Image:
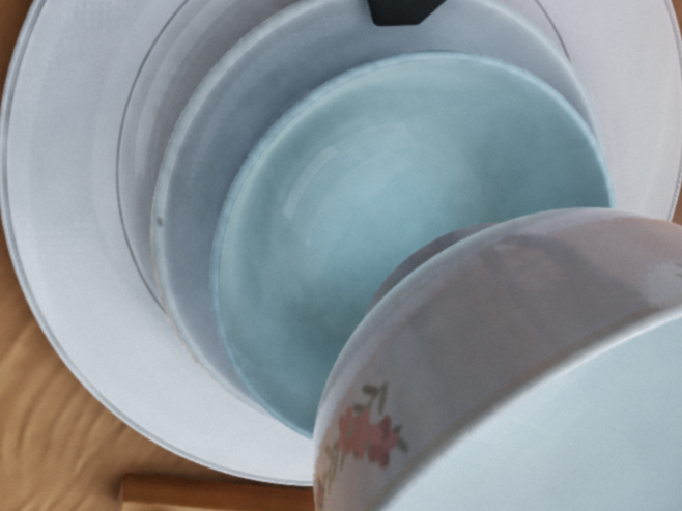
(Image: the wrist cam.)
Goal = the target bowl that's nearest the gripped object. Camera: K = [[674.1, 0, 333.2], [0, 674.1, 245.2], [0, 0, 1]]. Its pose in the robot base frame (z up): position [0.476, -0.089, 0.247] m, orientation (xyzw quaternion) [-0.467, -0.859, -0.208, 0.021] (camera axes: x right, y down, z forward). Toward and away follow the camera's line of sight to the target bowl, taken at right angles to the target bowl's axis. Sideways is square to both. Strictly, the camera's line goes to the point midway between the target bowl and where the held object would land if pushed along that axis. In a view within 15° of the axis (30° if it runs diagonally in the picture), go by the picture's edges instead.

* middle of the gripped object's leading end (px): (452, 299)
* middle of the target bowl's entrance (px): (426, 270)
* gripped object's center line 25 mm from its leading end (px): (504, 373)
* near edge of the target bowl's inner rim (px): (287, 124)
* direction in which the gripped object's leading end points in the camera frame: [-0.37, -0.63, 0.68]
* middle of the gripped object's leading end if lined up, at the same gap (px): (443, 287)
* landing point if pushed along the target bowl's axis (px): (435, 282)
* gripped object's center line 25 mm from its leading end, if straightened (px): (495, 345)
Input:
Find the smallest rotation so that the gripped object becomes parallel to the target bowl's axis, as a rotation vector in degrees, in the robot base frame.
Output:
[20, -12, 0]
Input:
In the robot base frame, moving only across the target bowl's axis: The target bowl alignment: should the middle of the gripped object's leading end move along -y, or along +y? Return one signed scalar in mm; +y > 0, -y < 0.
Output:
-4.4
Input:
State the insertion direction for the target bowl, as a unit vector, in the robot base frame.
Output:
[0.00, 0.00, -1.00]
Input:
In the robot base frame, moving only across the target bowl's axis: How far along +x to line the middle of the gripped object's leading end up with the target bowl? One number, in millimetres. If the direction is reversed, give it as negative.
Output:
-1.4
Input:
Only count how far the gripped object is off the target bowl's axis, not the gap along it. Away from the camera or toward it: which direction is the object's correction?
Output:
Toward the camera.
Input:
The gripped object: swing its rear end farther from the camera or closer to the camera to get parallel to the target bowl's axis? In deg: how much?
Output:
22° closer
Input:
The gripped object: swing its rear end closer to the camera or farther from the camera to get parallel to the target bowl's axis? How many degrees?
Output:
22° closer
